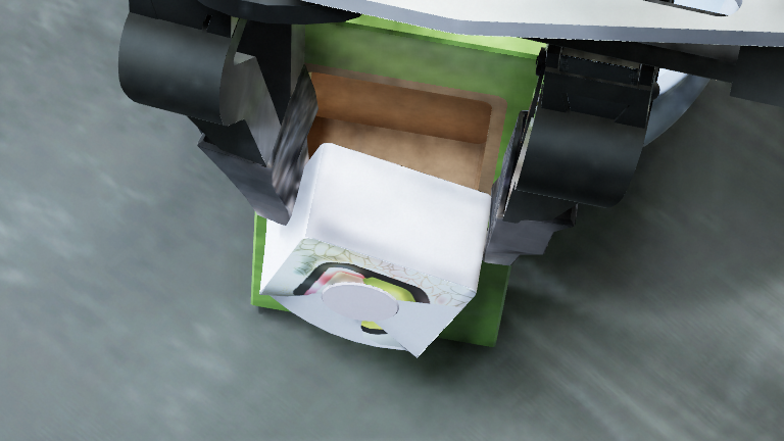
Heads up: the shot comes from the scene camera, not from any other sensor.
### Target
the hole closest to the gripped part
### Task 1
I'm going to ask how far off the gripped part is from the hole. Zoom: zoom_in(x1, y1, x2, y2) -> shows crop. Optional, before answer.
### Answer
zoom_in(140, 0, 530, 390)
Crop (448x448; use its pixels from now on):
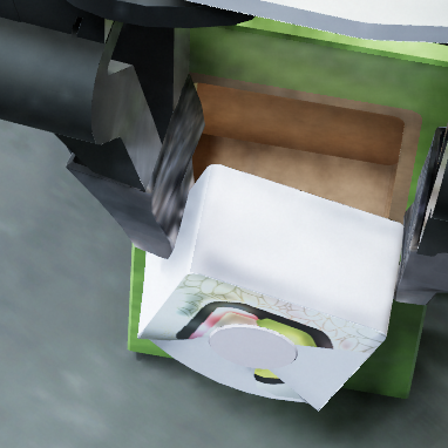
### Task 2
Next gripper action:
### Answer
Roll the gripped part 16° anticlockwise, as seen from its tail end. Then guide it straight in.
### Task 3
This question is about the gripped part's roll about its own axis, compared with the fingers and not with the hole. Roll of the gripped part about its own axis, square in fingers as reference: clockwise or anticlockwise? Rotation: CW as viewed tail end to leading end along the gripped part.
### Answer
clockwise
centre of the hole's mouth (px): [290, 157]
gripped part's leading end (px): [273, 237]
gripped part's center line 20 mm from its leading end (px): [255, 335]
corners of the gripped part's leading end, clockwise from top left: [211, 159], [409, 223], [332, 310], [143, 250]
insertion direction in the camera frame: [0.16, -0.86, 0.48]
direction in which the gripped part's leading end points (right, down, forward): [0.16, -0.87, 0.47]
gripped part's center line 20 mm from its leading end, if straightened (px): [255, 335]
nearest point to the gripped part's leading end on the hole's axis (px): [275, 236]
